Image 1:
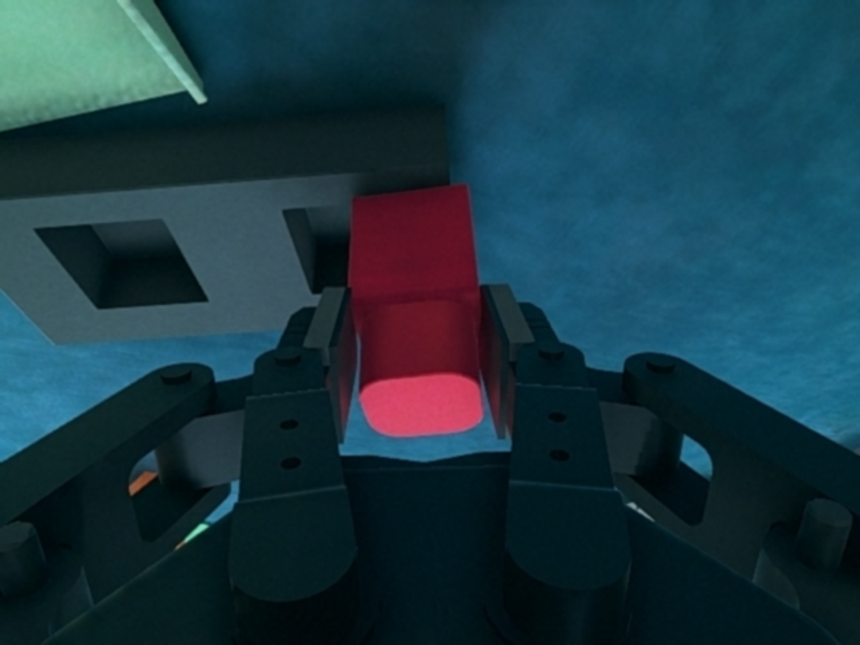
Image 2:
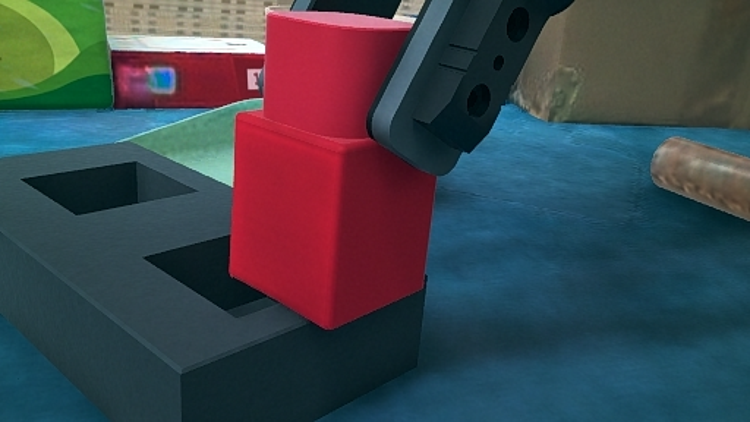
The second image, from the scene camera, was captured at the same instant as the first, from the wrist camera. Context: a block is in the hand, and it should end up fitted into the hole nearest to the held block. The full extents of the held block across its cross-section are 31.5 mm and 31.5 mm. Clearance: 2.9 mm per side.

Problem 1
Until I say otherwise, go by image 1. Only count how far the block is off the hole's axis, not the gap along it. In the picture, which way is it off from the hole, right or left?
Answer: right

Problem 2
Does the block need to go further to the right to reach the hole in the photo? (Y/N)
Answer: N

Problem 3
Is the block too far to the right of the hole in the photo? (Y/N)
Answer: Y

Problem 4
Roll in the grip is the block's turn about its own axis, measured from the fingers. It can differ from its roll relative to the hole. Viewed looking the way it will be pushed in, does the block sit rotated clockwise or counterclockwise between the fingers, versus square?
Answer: counterclockwise

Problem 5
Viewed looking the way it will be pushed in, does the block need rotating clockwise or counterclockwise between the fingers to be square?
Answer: clockwise

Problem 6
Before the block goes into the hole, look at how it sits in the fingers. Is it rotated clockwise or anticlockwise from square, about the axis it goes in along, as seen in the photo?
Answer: It's rotated anticlockwise from square.

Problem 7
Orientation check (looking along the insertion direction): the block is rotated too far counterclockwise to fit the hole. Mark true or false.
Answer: True

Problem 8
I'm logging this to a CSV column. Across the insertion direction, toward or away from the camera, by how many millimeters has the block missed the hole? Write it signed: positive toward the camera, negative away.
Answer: 9
